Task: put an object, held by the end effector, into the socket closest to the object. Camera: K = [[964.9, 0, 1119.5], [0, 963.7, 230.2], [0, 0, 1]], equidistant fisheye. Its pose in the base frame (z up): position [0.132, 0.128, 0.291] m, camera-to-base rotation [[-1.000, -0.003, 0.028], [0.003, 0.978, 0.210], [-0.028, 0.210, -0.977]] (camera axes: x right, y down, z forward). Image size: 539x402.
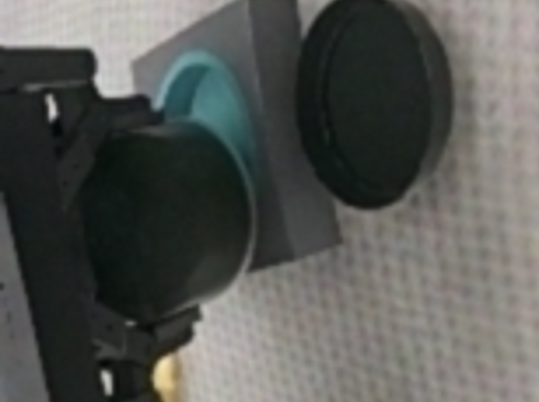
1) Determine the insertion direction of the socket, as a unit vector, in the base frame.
[0.00, 0.00, -1.00]
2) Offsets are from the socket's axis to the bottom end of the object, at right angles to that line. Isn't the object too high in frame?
No
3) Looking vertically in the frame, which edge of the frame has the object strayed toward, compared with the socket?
The bottom edge
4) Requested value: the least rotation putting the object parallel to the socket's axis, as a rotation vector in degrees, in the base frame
[-2, 20, 0]
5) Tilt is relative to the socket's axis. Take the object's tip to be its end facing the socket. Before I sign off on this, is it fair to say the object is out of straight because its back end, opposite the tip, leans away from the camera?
No
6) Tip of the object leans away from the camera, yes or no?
Yes
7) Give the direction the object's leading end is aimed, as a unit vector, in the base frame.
[0.34, 0.04, -0.94]
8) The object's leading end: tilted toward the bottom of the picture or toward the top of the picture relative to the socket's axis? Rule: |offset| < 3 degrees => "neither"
neither
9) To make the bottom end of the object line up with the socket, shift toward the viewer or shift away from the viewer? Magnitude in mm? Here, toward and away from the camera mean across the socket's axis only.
Can't tell exactly from this view: probably between 4.0 mm toward and 9.0 mm away. I'd look again from closer, or from another side.
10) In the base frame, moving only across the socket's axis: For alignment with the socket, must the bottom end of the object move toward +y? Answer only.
no
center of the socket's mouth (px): (201, 156)
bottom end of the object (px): (188, 211)
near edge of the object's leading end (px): (255, 196)
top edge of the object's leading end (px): (174, 118)
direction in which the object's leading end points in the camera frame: [-0.32, -0.16, 0.93]
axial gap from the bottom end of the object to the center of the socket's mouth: 14.7 mm
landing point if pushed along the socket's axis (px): (213, 204)
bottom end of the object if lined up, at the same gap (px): (175, 162)
